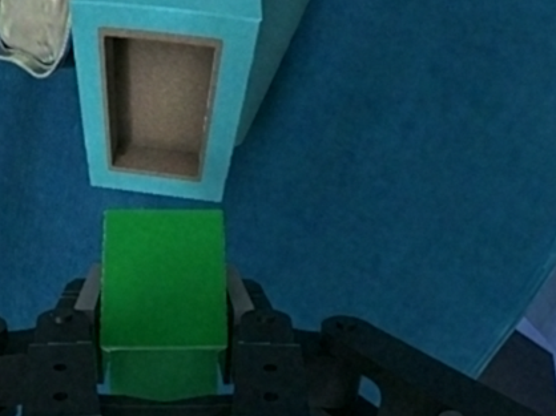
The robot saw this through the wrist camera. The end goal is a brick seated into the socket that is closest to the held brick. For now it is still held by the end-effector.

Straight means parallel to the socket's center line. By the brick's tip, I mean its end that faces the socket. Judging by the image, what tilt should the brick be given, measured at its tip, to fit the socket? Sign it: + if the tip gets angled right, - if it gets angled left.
9°

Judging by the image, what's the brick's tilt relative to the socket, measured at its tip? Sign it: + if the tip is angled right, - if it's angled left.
-9°

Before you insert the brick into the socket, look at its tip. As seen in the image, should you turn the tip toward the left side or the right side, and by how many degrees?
The right side, 9 degrees

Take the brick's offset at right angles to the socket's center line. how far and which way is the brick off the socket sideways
9.3 mm right

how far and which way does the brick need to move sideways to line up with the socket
9.3 mm left

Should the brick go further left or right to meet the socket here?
left

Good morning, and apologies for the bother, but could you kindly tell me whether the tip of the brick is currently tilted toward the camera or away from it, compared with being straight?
Toward

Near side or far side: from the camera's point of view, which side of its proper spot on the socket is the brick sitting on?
Far side

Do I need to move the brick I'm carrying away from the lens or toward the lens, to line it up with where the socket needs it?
I need to move it toward the lens.

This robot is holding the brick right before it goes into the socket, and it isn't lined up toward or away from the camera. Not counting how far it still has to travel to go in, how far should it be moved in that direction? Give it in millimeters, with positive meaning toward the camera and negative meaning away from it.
+11.4 mm
